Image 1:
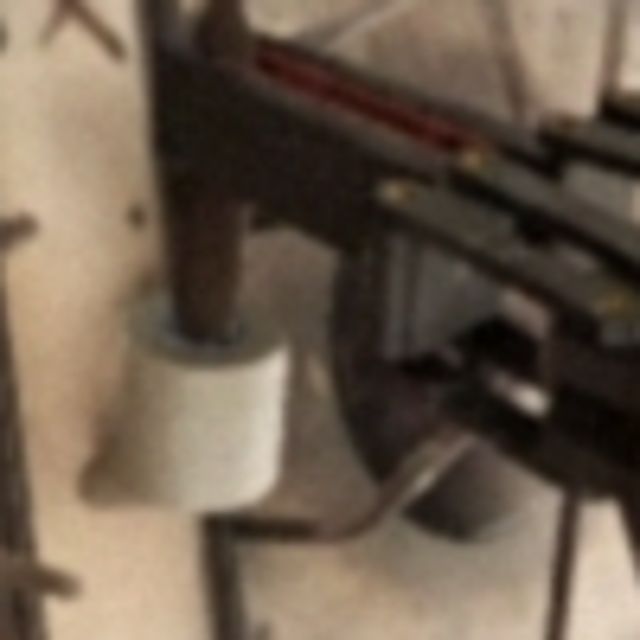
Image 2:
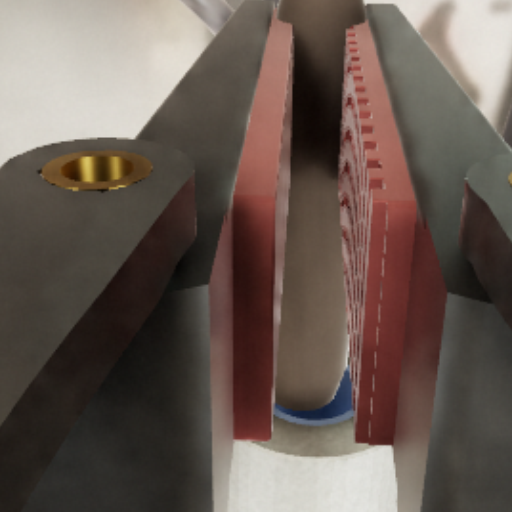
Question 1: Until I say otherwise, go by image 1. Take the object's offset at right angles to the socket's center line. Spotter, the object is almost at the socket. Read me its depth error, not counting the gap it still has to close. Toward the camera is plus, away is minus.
+2.6 mm

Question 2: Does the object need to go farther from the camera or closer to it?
Farther from the camera, by 2.6 mm.

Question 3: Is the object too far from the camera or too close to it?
Too close to the camera, by 2.6 mm.
